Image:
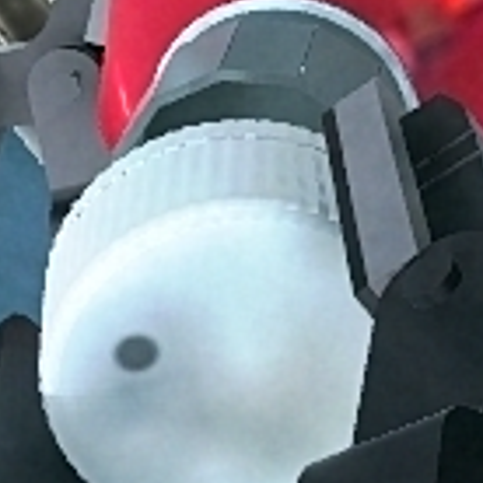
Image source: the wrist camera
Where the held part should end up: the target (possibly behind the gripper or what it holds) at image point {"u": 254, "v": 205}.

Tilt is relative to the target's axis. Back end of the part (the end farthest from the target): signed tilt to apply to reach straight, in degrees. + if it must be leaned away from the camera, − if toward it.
5°
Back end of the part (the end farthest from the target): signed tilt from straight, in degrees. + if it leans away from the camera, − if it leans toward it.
-5°
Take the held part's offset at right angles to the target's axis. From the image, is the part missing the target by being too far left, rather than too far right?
No
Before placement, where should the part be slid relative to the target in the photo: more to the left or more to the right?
It should be slid more to the left.
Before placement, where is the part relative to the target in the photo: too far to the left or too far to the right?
It's too far to the right.
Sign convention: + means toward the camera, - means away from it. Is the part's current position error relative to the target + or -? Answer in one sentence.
The error is -.
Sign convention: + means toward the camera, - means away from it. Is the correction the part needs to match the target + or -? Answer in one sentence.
The correction is +.
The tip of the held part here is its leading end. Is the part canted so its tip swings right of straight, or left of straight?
Left
